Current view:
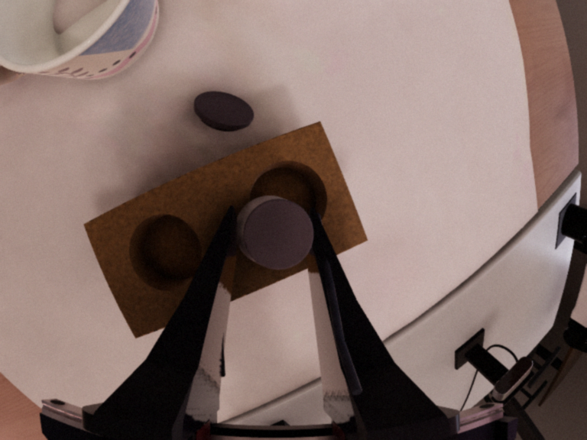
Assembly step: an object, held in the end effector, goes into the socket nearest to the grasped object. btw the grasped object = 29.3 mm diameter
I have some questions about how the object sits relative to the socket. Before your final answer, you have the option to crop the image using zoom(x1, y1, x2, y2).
zoom(170, 90, 430, 350)
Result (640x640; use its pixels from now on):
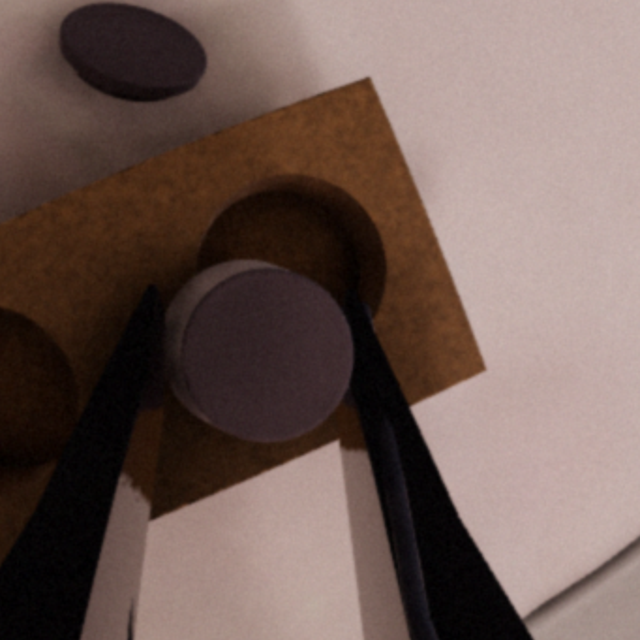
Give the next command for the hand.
Swing the object's tail end 2° down in the image, pivoting on its leading end. Shift the object 8.3 mm right and 13.0 mm up in the image. Then slide it straight in.
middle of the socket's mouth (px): [293, 269]
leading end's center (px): [245, 345]
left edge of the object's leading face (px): [159, 346]
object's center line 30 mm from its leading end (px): [264, 354]
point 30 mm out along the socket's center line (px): [325, 262]
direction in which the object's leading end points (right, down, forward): [-0.16, 0.00, 0.99]
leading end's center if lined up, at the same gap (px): [293, 269]
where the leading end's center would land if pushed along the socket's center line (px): [245, 345]
